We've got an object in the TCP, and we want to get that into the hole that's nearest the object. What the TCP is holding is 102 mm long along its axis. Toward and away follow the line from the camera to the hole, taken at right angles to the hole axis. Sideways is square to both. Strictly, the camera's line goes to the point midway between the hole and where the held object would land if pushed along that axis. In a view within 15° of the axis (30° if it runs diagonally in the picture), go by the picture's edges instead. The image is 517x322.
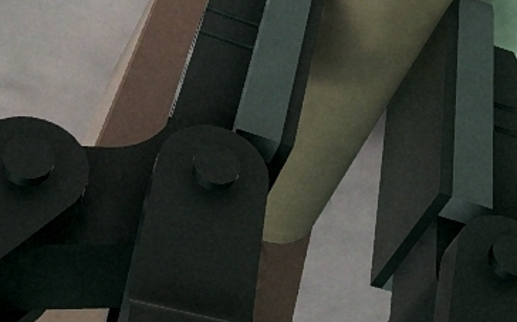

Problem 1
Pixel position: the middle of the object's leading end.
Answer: (262, 209)
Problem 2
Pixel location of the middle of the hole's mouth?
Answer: (222, 254)
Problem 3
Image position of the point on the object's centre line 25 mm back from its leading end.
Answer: (307, 127)
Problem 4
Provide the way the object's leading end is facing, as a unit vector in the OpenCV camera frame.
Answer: [-0.32, 0.60, 0.73]
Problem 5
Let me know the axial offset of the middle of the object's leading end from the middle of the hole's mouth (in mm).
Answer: 18.4
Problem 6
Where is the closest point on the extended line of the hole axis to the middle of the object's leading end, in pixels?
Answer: (260, 207)
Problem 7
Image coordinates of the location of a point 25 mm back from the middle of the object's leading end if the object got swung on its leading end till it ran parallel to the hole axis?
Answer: (324, 134)
